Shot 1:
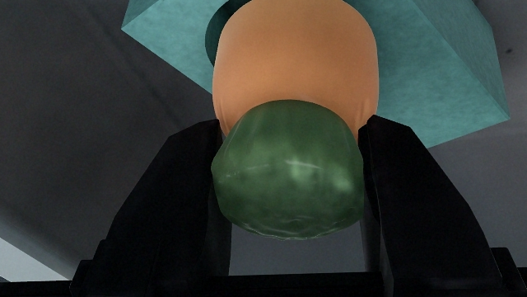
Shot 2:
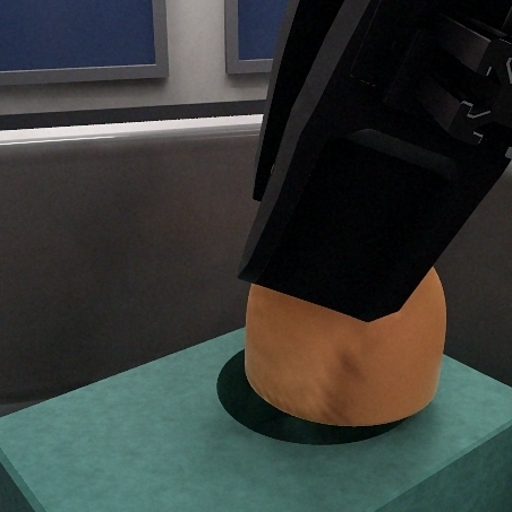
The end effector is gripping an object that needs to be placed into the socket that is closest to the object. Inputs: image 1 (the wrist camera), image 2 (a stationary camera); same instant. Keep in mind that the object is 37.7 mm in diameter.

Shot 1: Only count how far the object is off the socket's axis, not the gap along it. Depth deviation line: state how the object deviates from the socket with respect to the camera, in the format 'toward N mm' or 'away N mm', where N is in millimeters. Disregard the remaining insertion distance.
toward 4.3 mm

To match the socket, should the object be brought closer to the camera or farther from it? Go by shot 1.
Farther

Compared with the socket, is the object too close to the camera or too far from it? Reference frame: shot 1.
Too close

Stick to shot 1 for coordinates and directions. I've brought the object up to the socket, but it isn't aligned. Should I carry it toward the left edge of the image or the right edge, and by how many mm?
The left edge, 2.9 mm

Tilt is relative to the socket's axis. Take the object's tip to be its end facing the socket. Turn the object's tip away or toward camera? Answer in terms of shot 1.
toward
